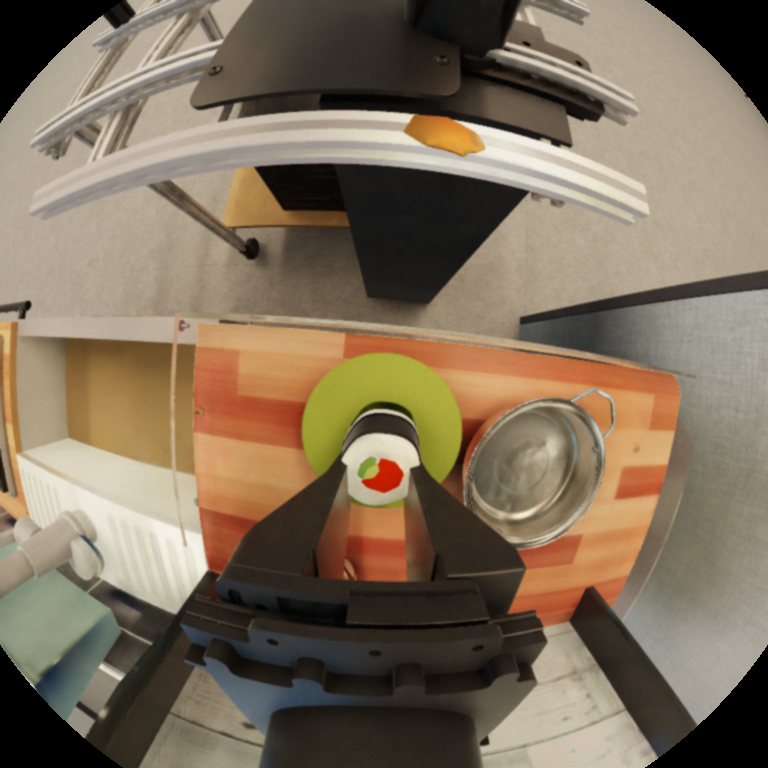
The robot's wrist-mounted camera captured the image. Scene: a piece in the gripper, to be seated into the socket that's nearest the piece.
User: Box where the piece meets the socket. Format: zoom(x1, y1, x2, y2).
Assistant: zoom(320, 350, 460, 490)
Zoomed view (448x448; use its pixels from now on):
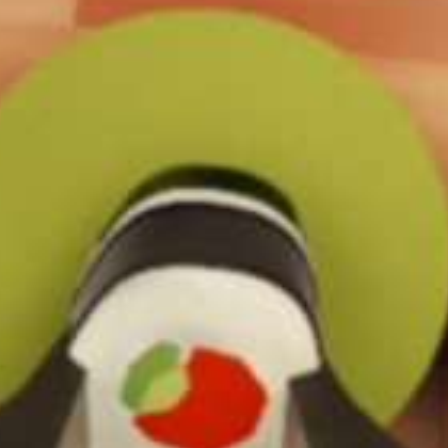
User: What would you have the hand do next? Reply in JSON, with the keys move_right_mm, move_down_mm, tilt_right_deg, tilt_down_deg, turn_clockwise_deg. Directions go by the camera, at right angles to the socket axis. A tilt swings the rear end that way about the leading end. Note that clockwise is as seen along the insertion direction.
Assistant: {"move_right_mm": 0.4, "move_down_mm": 0.2, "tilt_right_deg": 2, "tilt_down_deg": -10, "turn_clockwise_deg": 0}
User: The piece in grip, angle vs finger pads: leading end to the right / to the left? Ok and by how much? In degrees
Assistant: right, 1°
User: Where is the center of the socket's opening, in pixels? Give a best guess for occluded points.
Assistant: [198, 273]
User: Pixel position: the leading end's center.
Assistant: [195, 291]
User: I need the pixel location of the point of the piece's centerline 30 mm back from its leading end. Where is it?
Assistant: [187, 396]
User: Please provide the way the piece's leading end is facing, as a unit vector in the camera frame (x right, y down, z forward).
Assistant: [0.02, -0.26, 0.97]
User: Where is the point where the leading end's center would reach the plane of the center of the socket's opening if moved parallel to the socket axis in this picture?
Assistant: [195, 271]
